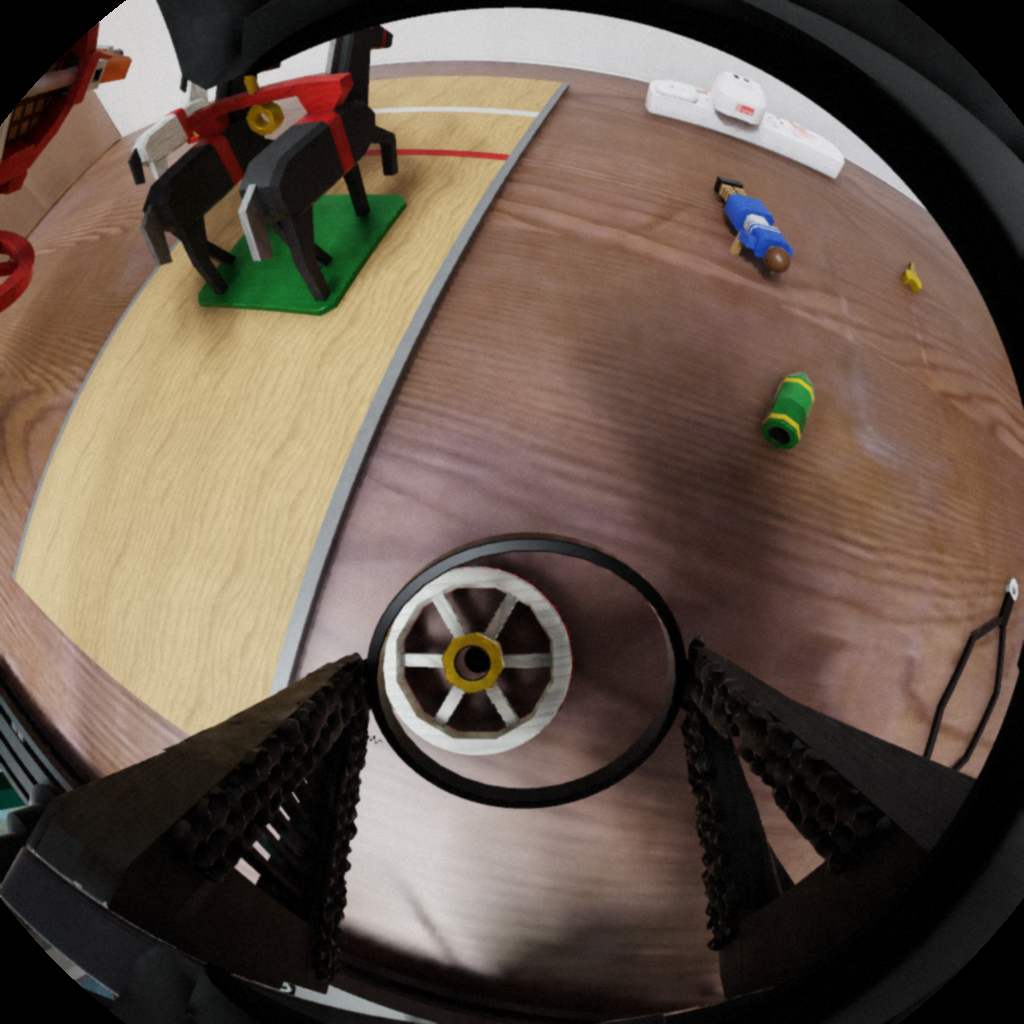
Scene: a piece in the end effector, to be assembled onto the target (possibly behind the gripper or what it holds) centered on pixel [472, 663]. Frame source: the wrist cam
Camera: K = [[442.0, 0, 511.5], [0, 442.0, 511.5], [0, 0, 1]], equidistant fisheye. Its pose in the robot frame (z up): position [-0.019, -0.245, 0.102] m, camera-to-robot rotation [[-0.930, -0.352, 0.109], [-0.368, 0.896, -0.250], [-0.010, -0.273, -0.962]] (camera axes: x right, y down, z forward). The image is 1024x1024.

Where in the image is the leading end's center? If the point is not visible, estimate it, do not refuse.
[527, 685]

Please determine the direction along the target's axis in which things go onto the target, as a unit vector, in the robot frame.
[0.00, 0.00, -1.00]

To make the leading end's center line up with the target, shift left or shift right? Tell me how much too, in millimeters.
16.6 mm left

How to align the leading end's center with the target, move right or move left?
left

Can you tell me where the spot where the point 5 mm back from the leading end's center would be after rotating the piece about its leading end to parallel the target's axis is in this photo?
[527, 687]

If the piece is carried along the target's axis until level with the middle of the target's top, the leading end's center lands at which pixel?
[524, 670]

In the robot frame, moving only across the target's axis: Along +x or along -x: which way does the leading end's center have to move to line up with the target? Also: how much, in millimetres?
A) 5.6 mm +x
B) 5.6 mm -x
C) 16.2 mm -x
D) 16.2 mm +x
D

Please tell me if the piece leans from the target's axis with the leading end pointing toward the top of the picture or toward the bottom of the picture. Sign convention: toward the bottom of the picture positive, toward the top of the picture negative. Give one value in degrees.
-25

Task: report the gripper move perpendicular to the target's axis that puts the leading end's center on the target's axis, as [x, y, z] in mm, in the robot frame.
[16.2, 4.2, 0.0]

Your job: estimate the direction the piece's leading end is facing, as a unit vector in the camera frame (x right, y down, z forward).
[0.00, -0.15, 0.99]

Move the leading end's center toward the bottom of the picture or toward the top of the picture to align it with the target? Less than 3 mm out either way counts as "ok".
ok

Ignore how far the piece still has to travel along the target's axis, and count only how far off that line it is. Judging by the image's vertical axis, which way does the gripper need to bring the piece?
Up

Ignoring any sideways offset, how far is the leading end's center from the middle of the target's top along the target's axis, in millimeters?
Hard to tell when looking along the axis: roughly 36 to 51 mm. A side view would help.

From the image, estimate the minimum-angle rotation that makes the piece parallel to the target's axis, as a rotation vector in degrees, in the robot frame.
[23, 9, 0]

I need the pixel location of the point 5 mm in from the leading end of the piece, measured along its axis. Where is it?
[527, 696]
